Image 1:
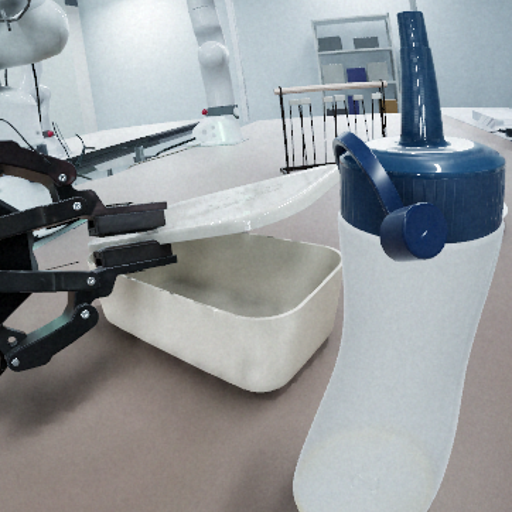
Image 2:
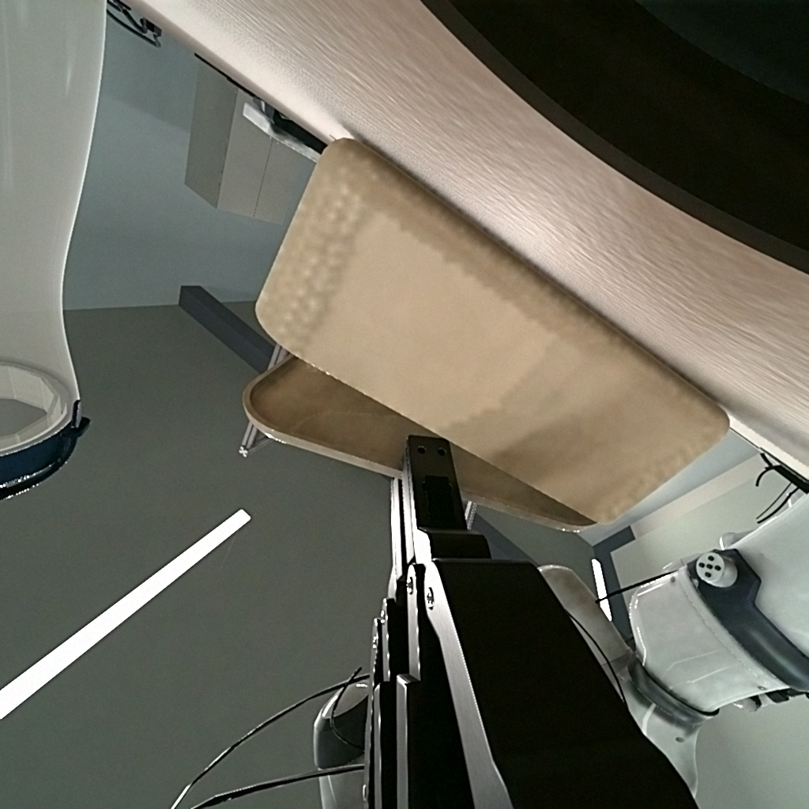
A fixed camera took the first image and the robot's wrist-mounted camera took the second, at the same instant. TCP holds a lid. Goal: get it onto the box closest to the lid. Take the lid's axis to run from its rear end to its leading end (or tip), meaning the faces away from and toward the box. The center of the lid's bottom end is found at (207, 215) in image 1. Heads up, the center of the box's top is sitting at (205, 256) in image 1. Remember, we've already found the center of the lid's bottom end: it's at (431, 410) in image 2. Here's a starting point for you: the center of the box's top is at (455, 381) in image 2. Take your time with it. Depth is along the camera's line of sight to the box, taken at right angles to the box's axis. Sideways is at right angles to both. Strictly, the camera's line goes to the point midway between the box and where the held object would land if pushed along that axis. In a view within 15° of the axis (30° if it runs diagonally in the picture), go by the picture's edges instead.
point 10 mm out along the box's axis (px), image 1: (204, 244)
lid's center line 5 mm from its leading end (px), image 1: (205, 209)
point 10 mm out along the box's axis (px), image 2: (445, 394)
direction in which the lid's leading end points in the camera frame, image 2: [0.28, -0.82, -0.50]
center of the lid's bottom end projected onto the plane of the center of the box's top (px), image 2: (458, 376)
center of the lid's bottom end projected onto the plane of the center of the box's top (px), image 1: (210, 251)

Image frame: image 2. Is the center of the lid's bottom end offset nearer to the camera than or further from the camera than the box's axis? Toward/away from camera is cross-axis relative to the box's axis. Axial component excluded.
further

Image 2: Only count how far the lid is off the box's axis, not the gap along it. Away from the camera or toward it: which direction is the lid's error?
Away from the camera.

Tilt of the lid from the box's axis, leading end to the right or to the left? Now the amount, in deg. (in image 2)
14.7° left

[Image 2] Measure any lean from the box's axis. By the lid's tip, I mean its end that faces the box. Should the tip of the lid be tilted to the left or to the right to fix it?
The tip should be tilted to the right.

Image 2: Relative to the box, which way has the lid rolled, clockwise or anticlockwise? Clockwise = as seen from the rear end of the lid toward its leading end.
anticlockwise

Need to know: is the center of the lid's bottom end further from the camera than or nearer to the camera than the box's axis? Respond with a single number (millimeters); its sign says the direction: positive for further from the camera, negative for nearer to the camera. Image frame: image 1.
9

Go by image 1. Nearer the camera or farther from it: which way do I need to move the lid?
Nearer the camera.

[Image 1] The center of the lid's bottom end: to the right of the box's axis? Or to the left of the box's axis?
right

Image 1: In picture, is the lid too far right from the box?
Yes
